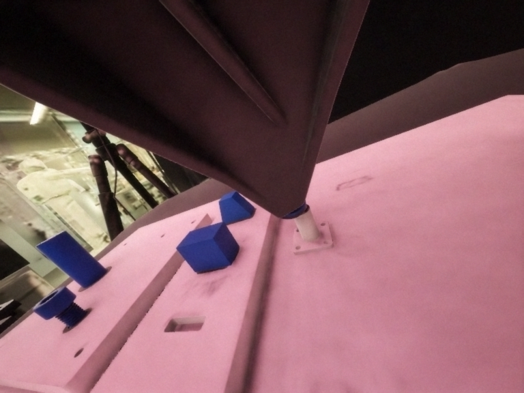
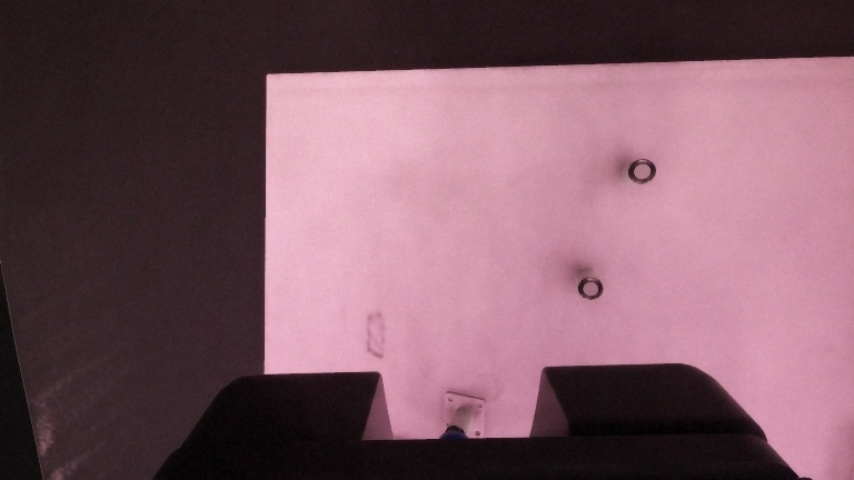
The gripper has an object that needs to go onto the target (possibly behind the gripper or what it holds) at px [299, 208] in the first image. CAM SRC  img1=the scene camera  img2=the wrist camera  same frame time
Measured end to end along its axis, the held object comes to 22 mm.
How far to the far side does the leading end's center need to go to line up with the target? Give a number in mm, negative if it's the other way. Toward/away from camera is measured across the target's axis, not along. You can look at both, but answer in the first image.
-1
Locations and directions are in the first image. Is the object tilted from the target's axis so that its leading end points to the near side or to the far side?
far side
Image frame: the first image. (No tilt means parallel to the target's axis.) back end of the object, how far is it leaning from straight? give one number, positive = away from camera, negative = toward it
-16.8°
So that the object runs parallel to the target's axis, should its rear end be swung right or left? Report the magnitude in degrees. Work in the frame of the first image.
7.8 degrees left
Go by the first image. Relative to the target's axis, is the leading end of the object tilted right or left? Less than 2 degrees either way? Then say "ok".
left
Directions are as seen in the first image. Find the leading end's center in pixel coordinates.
(289, 207)
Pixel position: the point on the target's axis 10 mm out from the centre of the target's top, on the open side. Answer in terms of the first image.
(291, 189)
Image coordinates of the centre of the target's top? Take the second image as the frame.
(455, 436)
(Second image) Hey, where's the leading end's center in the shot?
(453, 449)
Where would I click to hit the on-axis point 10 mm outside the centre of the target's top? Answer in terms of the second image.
(448, 452)
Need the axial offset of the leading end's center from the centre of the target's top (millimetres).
2
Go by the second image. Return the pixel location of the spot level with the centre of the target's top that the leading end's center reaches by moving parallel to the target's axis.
(455, 446)
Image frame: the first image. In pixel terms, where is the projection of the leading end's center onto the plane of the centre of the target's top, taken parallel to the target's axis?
(291, 211)
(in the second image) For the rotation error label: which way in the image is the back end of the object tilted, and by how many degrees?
Right, 10.5°
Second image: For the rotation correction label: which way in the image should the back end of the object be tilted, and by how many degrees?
Left, 10.5°
